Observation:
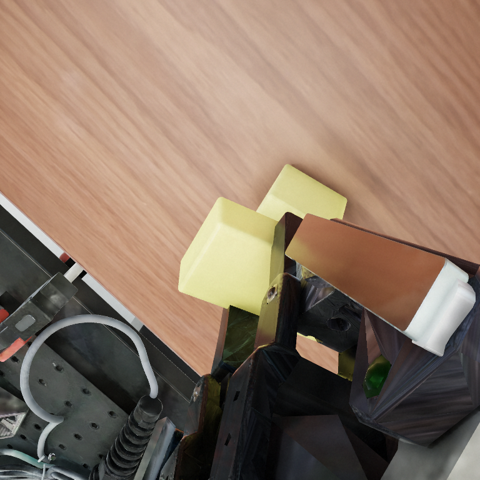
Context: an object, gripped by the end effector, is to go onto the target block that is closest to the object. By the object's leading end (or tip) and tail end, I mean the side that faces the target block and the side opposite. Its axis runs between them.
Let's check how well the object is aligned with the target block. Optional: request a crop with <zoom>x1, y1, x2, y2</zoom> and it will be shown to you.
<zoom>140, 120, 430, 410</zoom>
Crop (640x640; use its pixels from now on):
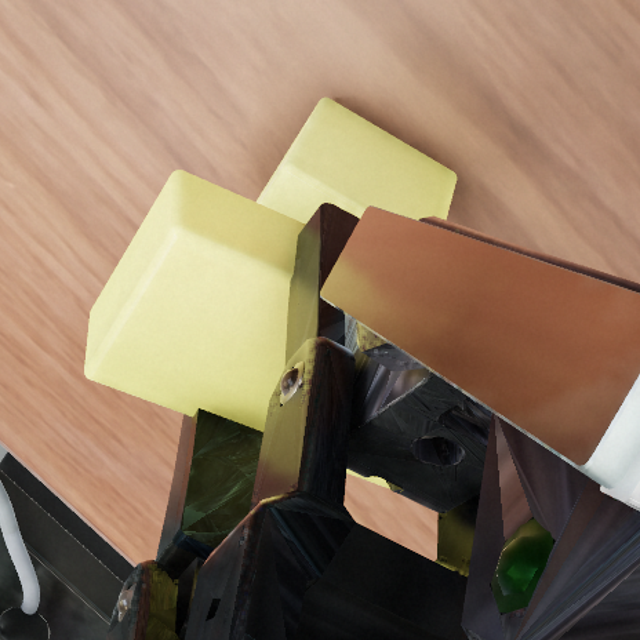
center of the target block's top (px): (319, 269)
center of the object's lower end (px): (309, 314)
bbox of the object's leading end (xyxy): [87, 163, 526, 440]
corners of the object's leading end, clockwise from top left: (174, 163), (526, 317), (421, 440), (87, 311)
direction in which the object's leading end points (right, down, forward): [-0.04, -0.58, 0.81]
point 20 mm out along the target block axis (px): (291, 335)

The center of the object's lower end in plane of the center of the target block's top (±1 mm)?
no
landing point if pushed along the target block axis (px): (336, 249)

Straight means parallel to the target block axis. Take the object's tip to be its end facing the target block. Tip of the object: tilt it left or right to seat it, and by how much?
Right by 19.1°

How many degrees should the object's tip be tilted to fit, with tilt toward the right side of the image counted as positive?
19.1°

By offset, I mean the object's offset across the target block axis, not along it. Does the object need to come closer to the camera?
No.

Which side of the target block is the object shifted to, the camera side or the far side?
The camera side, 5.0 mm.

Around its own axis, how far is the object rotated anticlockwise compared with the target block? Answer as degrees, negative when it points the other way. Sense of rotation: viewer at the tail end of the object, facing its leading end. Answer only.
-1.8

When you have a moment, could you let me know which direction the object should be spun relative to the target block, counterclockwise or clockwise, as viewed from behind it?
Counterclockwise
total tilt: 19.2°
